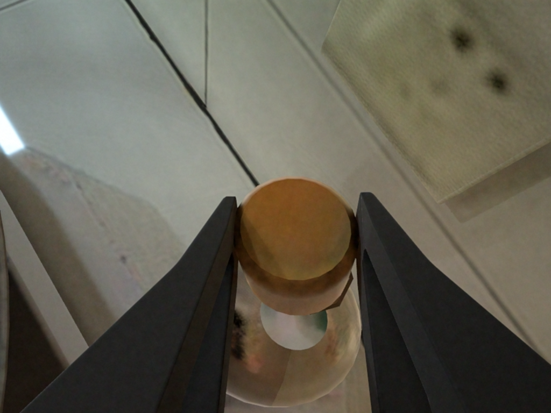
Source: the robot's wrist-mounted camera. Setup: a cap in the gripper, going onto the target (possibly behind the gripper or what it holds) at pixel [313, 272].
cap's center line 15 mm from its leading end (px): (298, 245)
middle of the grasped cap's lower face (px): (296, 262)
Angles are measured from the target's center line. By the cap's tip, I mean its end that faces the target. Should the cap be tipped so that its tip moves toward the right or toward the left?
Its tip should move toward the left.
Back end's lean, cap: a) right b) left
b
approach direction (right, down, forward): [-0.16, 0.26, 0.95]
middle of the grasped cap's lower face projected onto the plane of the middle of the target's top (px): (289, 266)
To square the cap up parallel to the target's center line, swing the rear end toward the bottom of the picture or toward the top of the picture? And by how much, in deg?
down, 11.0°
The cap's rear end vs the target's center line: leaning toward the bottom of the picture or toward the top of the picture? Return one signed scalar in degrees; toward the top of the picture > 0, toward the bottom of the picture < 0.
11.0
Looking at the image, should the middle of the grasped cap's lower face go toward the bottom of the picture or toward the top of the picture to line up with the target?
down
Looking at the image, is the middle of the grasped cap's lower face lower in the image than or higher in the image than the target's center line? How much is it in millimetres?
higher, 2 mm
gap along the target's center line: 11 mm
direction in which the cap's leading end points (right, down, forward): [0.00, 0.44, 0.90]
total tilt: 14.3°
